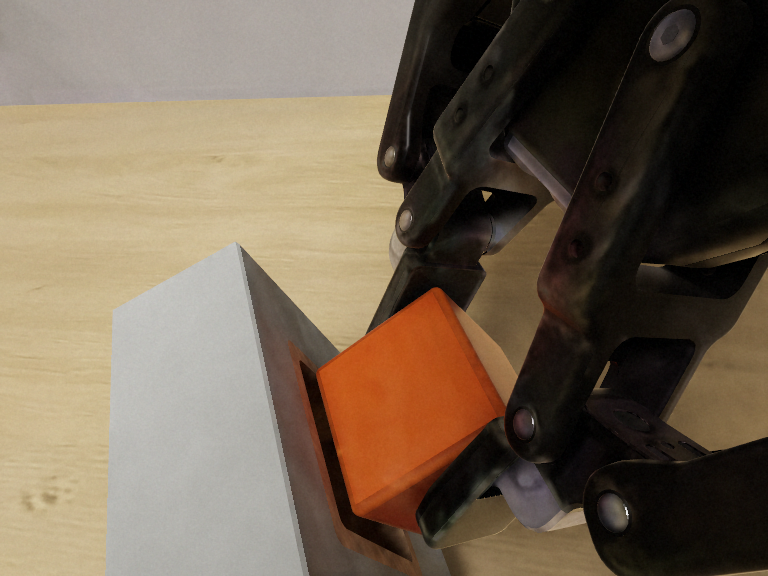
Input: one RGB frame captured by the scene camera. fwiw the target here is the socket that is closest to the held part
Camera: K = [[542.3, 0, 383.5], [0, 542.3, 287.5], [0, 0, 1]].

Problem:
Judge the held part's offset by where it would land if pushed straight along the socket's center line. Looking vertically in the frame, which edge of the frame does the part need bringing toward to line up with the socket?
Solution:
The top edge
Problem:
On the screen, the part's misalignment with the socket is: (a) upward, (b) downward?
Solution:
(b) downward
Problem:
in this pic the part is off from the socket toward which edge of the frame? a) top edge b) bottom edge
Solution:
b
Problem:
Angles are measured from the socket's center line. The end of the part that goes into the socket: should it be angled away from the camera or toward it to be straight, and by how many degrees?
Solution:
Toward the camera, 10°
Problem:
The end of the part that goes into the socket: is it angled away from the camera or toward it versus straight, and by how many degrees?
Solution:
Away from the camera, 10°
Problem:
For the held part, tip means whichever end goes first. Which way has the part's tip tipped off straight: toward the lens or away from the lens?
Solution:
Away from the lens, by 10°.
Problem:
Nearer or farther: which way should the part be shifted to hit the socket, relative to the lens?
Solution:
Nearer
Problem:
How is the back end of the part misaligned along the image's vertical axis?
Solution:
Tilted up
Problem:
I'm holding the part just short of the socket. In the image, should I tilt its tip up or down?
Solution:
Up
